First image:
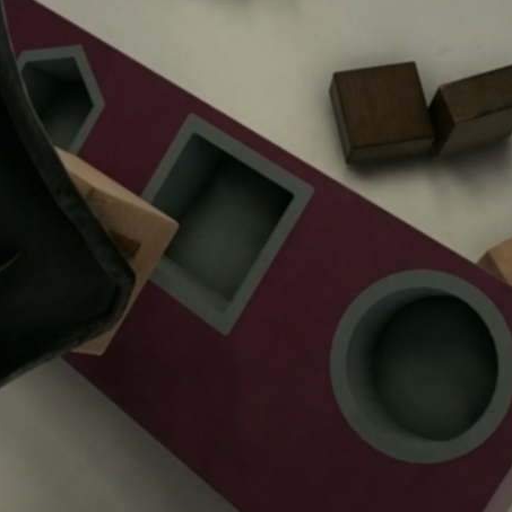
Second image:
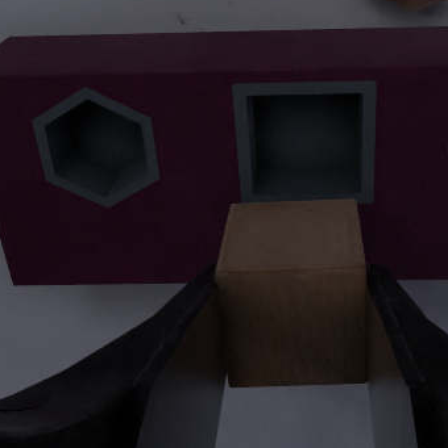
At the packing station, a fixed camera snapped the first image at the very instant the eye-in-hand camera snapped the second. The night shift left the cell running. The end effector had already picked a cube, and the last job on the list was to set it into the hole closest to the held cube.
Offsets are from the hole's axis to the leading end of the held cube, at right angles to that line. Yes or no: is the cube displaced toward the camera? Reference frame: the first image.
No
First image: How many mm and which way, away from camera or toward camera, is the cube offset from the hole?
7 mm away from the camera.
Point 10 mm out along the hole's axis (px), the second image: [305, 162]
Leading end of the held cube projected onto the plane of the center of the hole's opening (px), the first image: [166, 271]
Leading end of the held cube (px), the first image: [89, 253]
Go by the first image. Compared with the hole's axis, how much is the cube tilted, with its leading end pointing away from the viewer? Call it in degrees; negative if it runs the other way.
+1.1
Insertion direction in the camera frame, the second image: [0.01, -0.45, 0.89]
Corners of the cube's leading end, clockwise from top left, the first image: [77, 156], [181, 225], [102, 356], [4, 279]
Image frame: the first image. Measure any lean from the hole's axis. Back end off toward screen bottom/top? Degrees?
Toward screen top, 2.4°
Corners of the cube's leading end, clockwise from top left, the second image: [230, 202], [356, 197], [358, 299], [241, 304]
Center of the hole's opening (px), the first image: [207, 220]
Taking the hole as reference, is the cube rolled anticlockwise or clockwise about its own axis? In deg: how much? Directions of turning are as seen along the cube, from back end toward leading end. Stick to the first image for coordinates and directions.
Anticlockwise, 1.3°
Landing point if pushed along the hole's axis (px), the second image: [298, 193]
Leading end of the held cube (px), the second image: [296, 252]
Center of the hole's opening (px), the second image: [305, 146]
